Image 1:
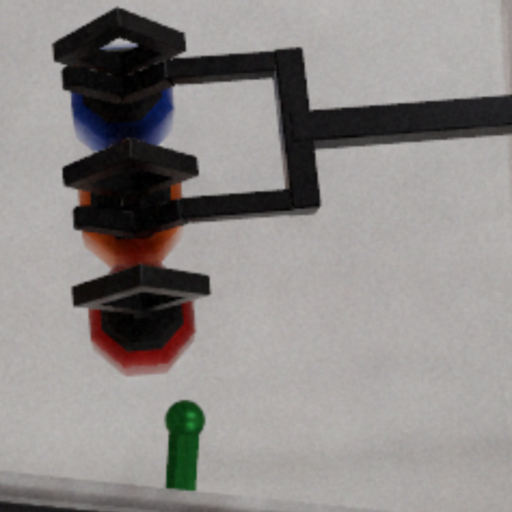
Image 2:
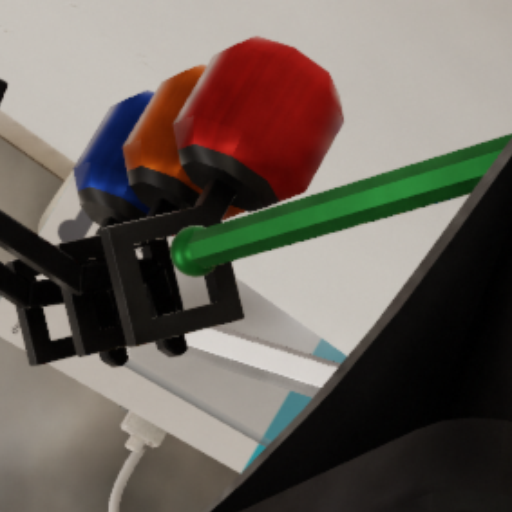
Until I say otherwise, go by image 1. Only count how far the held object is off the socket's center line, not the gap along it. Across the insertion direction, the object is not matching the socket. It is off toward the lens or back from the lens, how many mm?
Toward the lens, 2.3 mm.

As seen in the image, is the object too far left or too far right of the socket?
Too far right

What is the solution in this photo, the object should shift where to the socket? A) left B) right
A

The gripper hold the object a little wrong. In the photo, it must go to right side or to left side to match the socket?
Left side

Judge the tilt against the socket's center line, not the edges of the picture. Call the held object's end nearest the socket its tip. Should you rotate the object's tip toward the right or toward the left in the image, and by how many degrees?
Toward the left, 9°

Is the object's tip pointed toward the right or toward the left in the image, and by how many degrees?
Toward the right, 9°

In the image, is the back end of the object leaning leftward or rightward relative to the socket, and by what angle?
Leftward, 9°

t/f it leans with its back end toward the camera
false

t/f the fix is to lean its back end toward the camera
true
